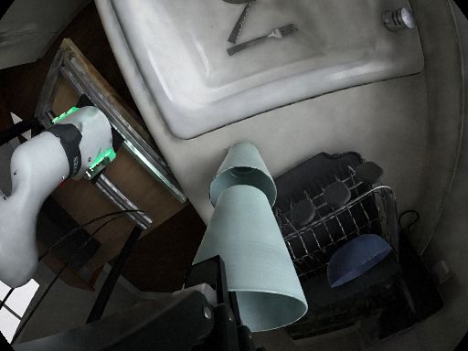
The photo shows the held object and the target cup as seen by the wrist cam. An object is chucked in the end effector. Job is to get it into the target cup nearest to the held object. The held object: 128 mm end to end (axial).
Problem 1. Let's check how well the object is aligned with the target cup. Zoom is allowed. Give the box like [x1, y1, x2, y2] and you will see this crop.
[120, 71, 400, 351]
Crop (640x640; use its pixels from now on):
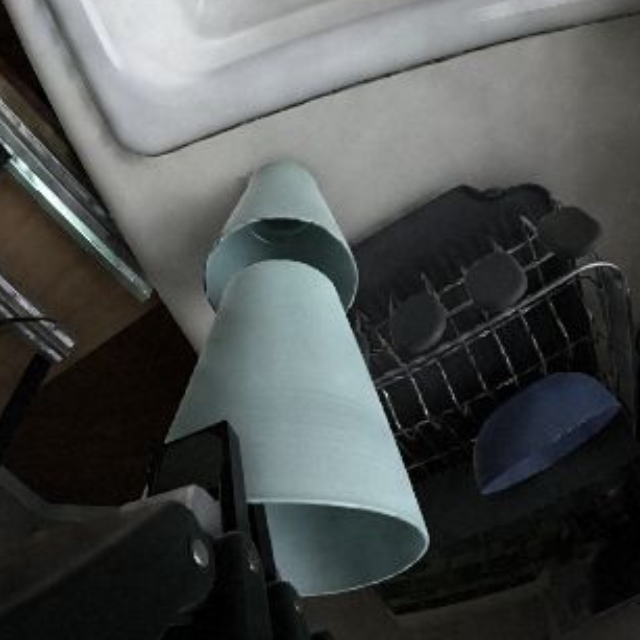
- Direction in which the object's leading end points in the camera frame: [0.04, -0.49, 0.87]
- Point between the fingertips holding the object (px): [203, 455]
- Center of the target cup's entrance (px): [280, 285]
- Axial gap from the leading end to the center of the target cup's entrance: 31.4 mm

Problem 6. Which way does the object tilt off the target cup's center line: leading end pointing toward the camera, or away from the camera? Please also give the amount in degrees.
Away, 1°

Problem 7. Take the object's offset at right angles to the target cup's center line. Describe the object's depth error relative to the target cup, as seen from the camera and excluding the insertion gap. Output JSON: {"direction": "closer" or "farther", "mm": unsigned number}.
{"direction": "closer", "mm": 10.8}

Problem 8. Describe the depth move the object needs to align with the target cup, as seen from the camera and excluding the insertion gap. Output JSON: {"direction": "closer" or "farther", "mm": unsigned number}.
{"direction": "farther", "mm": 10.8}
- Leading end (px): [280, 305]
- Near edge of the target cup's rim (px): [282, 217]
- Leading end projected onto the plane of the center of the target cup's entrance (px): [281, 269]
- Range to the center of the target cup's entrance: 25.1 cm

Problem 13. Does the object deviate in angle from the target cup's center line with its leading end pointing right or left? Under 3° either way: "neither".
neither
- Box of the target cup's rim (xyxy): [206, 218, 355, 339]
